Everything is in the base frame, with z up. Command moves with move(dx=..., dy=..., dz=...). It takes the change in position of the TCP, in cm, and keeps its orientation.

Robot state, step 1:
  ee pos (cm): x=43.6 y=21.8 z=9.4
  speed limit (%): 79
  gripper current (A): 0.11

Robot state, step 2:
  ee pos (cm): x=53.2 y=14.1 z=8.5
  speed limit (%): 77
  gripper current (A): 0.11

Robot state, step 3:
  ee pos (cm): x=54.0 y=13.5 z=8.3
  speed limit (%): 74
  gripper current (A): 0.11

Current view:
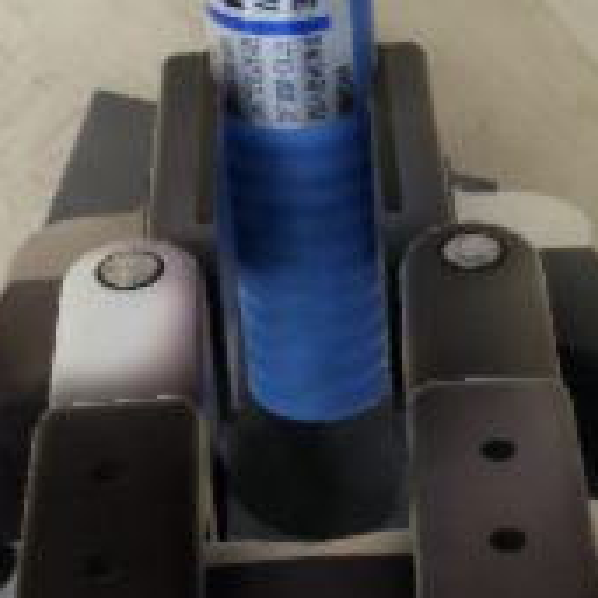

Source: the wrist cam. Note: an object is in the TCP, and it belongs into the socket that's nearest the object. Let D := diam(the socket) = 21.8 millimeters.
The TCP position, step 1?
x=43.6 y=21.8 z=9.4

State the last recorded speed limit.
74%

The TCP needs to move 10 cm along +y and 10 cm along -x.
move(dx=-10.0, dy=10.0, dz=0.0)
